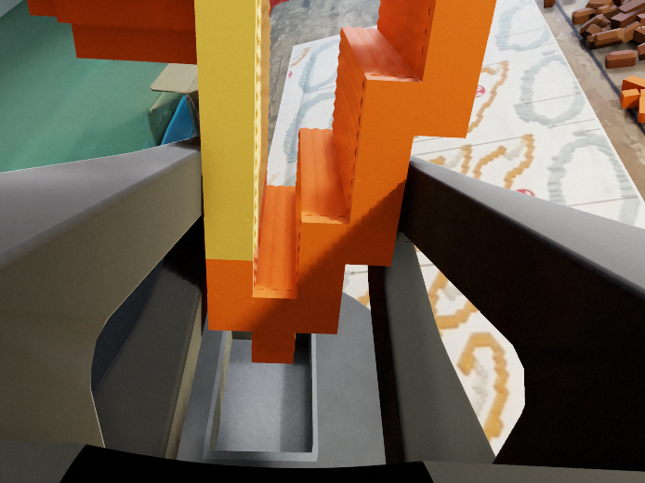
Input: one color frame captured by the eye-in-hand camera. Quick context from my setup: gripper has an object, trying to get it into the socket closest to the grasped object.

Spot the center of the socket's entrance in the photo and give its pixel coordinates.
(266, 372)
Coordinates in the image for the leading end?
(276, 291)
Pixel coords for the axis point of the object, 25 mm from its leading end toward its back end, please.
(280, 178)
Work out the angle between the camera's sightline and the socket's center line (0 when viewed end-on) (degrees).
36
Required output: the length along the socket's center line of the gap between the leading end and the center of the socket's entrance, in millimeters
37
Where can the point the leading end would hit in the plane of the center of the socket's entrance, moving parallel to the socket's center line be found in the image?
(274, 400)
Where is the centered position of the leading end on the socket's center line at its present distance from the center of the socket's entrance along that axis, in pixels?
(266, 264)
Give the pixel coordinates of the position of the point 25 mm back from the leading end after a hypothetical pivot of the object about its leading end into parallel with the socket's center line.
(277, 187)
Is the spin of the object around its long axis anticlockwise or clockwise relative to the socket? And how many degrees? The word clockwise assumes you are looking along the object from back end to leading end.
0 deg
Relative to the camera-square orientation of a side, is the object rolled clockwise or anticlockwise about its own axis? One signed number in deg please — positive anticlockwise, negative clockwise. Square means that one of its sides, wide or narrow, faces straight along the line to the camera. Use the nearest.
-1
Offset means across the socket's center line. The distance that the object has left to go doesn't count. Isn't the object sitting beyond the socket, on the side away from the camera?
No
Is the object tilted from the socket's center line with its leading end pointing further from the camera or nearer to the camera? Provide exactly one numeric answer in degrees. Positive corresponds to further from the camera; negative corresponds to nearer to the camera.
-7
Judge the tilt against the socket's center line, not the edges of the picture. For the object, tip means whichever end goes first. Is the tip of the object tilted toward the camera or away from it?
toward
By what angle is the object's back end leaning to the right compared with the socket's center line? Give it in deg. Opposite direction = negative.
1
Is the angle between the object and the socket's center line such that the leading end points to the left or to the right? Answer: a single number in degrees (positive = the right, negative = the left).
-1
